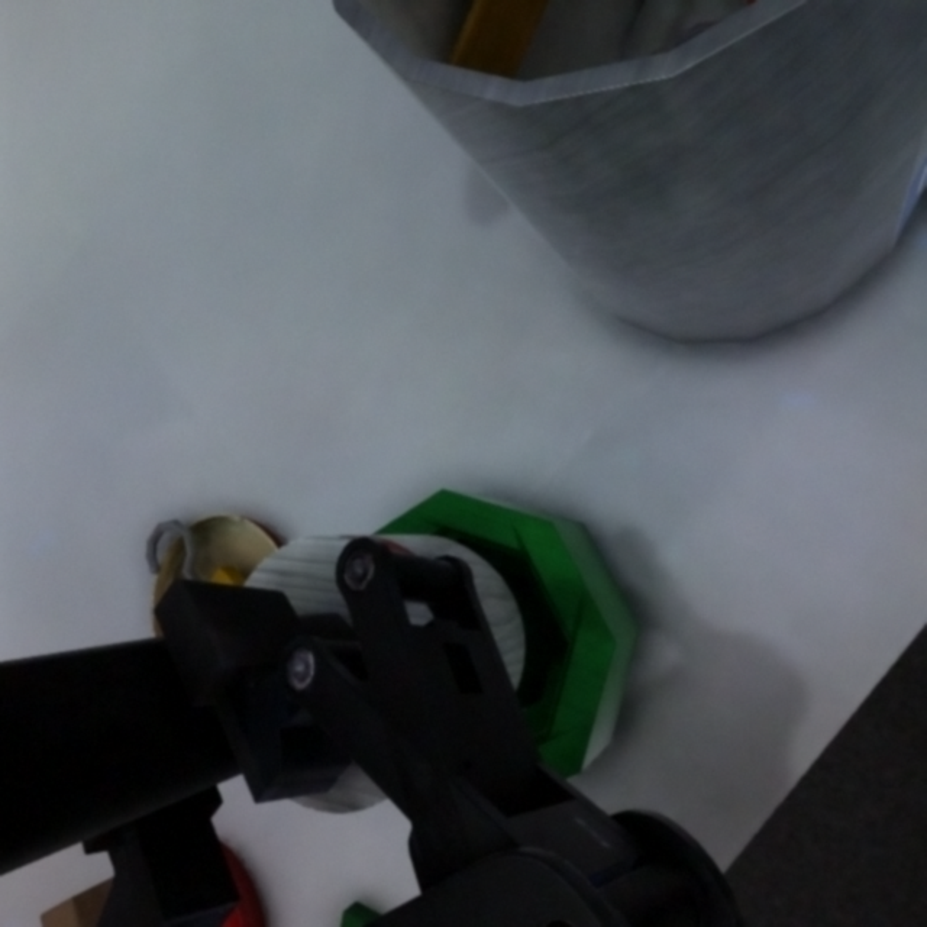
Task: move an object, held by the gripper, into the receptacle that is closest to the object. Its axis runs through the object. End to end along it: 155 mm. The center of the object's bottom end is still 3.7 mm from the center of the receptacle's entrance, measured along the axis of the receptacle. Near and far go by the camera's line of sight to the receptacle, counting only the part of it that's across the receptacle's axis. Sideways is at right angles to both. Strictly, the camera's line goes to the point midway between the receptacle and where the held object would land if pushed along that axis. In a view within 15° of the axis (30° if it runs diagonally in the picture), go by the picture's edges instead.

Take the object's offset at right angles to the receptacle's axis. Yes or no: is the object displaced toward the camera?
No
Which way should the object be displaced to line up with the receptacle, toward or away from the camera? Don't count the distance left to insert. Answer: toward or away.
toward
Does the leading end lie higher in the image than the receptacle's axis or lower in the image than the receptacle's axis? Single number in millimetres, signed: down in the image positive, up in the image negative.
-3.7
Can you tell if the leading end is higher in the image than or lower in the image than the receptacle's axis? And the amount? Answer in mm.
Higher, 3.7 mm
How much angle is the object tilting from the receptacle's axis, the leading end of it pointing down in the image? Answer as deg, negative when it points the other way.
0
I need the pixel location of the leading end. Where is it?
(435, 639)
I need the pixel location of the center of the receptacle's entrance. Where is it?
(456, 648)
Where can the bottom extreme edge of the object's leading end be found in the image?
(463, 738)
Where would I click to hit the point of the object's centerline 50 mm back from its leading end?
(308, 674)
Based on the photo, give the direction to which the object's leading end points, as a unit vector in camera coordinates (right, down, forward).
[0.44, 0.09, 0.89]
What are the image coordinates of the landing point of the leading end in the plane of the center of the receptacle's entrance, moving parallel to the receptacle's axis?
(442, 637)
